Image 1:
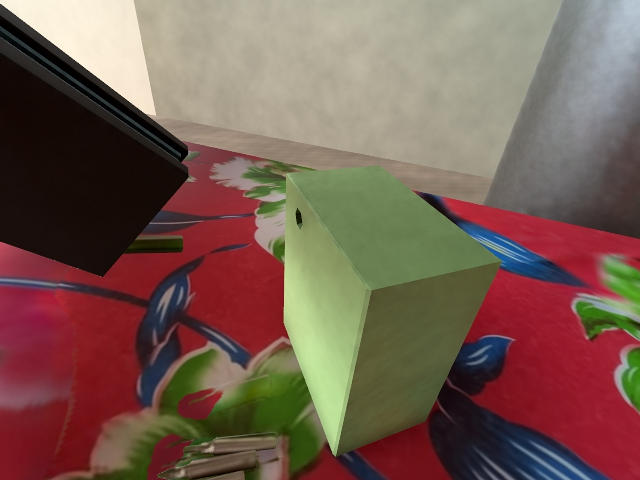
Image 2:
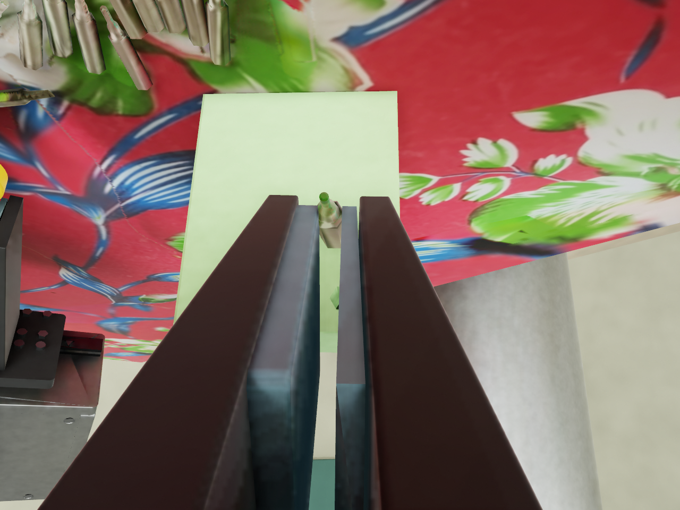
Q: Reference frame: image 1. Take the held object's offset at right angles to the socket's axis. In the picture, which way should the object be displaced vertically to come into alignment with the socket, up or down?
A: Up
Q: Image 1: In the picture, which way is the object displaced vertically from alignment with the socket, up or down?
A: Down
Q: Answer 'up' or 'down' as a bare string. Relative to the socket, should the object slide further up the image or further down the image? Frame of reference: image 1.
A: up
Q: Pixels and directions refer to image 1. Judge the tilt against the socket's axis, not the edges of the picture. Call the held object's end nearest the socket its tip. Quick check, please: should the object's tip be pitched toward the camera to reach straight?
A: Yes
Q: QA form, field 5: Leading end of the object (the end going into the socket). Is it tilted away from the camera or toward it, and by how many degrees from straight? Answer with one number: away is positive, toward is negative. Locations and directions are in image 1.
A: 5°
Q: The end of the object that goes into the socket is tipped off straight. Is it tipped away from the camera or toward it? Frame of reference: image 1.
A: away
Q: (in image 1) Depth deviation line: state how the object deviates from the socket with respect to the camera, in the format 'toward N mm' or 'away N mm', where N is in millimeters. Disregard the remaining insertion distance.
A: away 1 mm
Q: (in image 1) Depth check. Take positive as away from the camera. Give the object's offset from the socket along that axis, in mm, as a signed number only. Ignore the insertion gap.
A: +1
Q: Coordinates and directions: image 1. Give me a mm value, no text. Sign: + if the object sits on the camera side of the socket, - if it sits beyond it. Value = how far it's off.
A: -1
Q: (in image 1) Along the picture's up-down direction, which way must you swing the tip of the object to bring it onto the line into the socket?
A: Upward
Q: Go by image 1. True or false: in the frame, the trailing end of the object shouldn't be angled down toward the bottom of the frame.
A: False
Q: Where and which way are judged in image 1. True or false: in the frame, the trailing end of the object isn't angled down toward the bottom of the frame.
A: True
